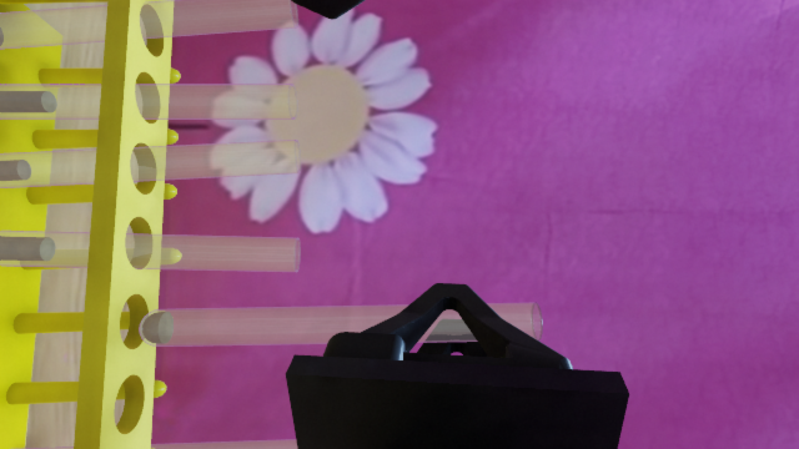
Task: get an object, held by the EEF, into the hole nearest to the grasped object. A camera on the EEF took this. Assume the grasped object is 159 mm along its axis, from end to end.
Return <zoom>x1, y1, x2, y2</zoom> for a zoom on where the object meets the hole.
<zoom>60, 240, 250, 430</zoom>
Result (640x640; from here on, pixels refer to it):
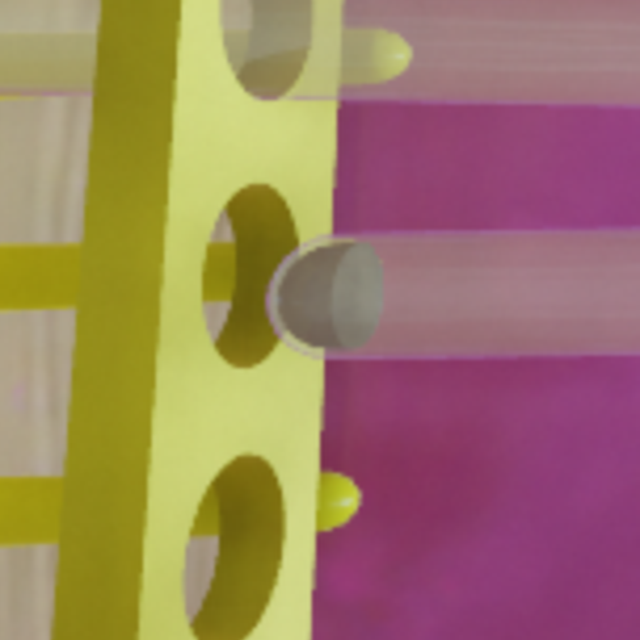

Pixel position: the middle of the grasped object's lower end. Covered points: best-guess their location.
x=275, y=297

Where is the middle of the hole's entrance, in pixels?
x=253, y=274

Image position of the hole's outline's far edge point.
x=299, y=273

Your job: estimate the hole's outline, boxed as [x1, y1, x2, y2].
[201, 183, 299, 368]

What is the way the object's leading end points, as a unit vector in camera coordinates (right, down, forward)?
[-1.00, 0.02, 0.02]

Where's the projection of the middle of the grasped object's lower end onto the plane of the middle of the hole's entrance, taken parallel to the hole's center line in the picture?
x=244, y=298

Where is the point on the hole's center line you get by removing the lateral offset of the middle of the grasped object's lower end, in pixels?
x=284, y=273

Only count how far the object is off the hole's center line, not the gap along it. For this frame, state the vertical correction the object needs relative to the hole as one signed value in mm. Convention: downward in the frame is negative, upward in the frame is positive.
+2.7 mm

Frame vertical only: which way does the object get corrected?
Toward the top

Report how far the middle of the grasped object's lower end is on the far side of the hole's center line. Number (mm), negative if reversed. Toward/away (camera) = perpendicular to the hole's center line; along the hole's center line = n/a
-1.7

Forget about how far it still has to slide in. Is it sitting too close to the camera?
Yes

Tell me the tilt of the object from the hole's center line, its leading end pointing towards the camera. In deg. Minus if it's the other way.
-2
